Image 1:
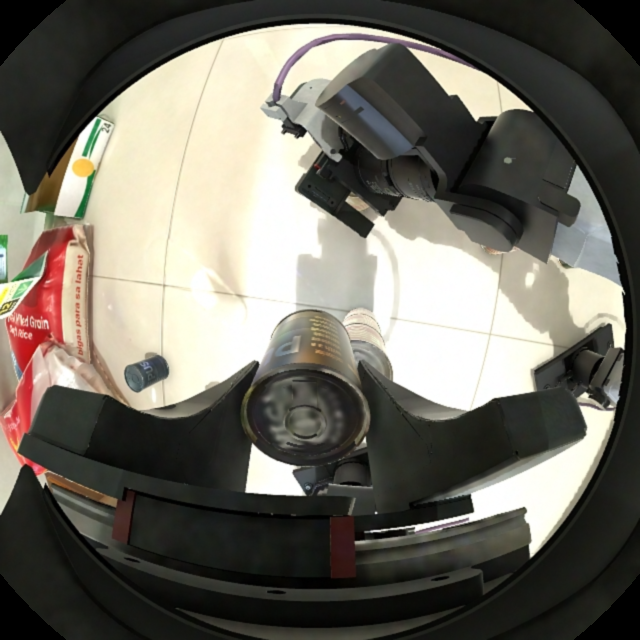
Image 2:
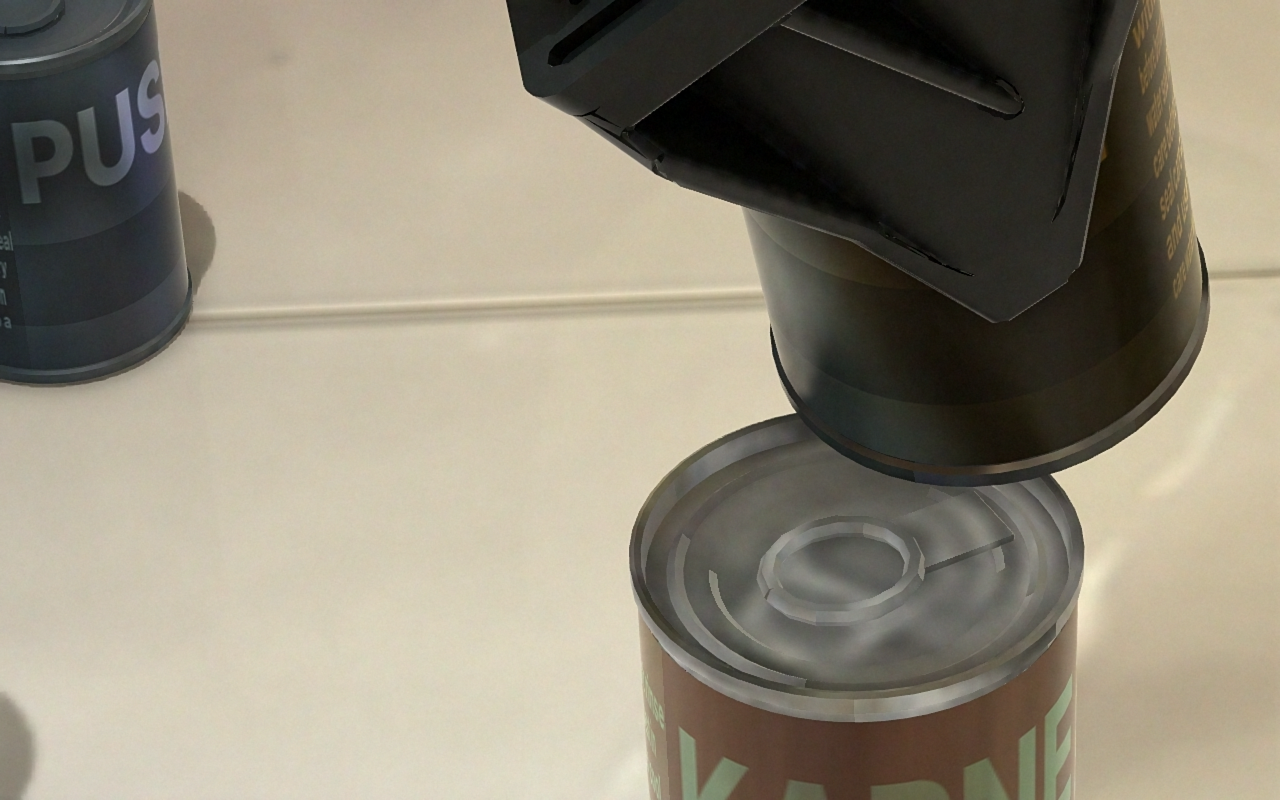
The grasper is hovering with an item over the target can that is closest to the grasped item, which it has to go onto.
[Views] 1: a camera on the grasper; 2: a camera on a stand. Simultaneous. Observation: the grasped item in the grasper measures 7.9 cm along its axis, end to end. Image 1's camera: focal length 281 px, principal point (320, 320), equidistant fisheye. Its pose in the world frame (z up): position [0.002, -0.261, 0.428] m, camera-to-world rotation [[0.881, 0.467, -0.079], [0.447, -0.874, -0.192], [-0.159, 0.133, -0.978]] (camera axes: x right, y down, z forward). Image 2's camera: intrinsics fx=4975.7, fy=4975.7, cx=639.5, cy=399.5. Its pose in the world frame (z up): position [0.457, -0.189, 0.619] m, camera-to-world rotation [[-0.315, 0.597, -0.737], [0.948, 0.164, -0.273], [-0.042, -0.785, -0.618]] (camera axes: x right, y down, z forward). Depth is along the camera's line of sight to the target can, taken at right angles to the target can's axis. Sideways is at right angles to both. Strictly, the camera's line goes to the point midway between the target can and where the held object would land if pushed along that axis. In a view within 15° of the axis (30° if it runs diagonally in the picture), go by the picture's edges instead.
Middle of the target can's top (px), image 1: (354, 377)
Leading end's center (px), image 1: (310, 348)
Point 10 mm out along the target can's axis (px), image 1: (354, 382)
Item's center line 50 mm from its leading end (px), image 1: (307, 388)
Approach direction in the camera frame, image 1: [0.16, -0.13, 0.98]
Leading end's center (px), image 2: (990, 317)
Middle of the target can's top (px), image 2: (856, 545)
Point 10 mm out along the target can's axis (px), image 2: (854, 479)
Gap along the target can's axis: 8 mm
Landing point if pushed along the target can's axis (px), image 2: (990, 371)
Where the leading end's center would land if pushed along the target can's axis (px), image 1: (312, 345)
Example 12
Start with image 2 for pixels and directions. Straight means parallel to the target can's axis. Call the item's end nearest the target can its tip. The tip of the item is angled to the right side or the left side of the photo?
It is angled to the right side.
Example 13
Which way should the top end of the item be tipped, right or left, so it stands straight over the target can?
It should be tipped right.
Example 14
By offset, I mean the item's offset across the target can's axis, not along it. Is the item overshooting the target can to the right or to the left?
right
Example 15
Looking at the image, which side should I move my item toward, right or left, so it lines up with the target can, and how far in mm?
Left, 16 mm
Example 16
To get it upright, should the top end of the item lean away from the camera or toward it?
away
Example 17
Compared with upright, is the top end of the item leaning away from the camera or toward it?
toward
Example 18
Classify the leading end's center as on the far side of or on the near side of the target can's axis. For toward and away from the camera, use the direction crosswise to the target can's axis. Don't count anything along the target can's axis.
Far side
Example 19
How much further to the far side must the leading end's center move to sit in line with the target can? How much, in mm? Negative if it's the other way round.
-33
